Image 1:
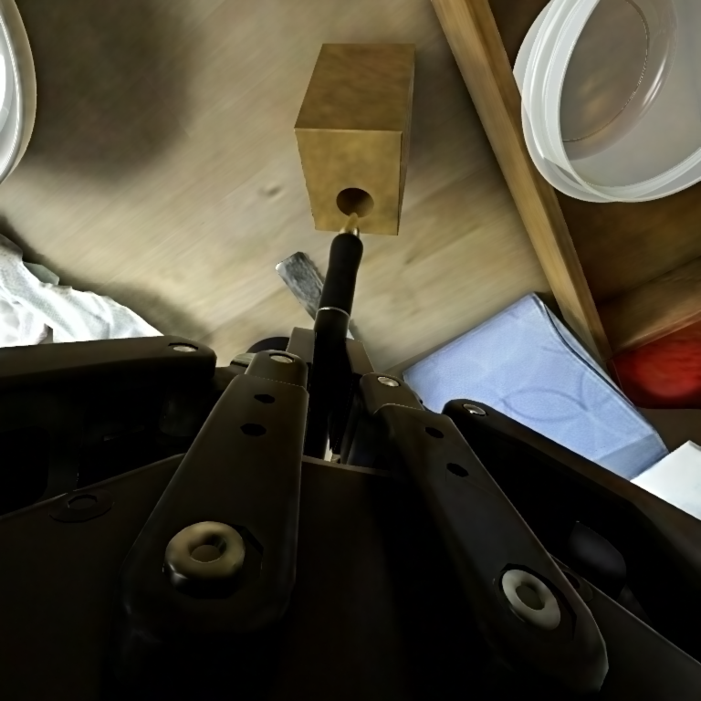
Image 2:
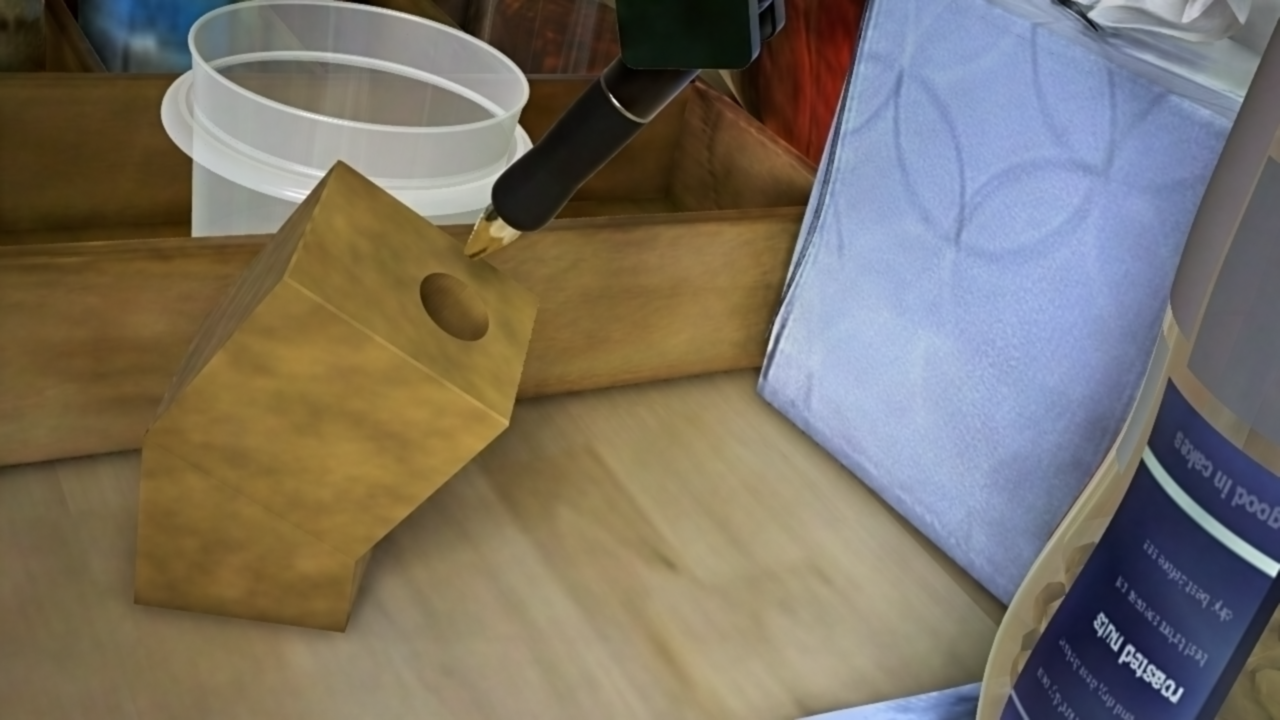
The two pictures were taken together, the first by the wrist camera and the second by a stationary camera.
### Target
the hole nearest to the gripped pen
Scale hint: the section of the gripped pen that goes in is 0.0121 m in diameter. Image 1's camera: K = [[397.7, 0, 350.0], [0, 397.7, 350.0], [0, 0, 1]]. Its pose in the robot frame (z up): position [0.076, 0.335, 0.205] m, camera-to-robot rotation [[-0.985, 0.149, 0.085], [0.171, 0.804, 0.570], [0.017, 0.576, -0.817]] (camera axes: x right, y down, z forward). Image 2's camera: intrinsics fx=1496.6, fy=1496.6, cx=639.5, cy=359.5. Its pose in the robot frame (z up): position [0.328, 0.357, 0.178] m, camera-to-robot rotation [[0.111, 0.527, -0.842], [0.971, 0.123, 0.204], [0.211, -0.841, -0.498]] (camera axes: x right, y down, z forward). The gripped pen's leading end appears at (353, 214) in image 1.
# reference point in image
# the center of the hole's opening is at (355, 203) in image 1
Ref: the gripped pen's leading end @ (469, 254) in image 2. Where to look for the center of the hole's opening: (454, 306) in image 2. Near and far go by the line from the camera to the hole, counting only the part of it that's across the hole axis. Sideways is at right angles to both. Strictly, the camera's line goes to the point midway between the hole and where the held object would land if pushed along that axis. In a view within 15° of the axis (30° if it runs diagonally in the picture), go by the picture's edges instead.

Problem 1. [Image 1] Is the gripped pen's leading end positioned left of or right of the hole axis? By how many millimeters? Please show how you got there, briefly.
Leading end at (353, 214), hole at (355, 203)
Gap along the axis ≈ 11.0 mm
Pushed straight in, it lands at (358, 194)
Its miss has a component of 1.0 px right
Scale that way ≈ 2.47 px/mm
Offset = 1.0 / 2.47 = 0.4 mm
So: 0.4 mm right
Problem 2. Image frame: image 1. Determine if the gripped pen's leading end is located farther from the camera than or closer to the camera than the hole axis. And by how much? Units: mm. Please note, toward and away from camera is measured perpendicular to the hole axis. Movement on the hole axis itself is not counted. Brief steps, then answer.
Image 1: leading end at (353, 214), hole at (355, 203)
Image 2: leading end at (469, 254), hole at (454, 306)
Let g be the gap along the axis, d the offset away from image 1's camera, and s the offset to the right in image 1
s ≈ 0.4 mm
In image 1 it looks 4.1 mm out along the axis: 0.7 g + 0.72 d = 4.1
In image 2 it looks -4.9 mm across the axis (down is positive): 1.0 d - 0.08 s = -4.9
Solving: g = 10.9 mm, d = -4.9 mm
So: 4.9 mm closer
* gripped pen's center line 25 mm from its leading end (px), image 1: (343, 266)
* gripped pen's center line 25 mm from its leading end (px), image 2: (550, 172)
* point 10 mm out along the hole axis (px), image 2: (485, 276)
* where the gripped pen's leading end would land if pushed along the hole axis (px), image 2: (436, 288)
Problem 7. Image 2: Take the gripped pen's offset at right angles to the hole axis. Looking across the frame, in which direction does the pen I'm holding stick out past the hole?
To the left.
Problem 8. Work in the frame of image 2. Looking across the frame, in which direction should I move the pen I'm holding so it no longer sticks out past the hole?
To the right.
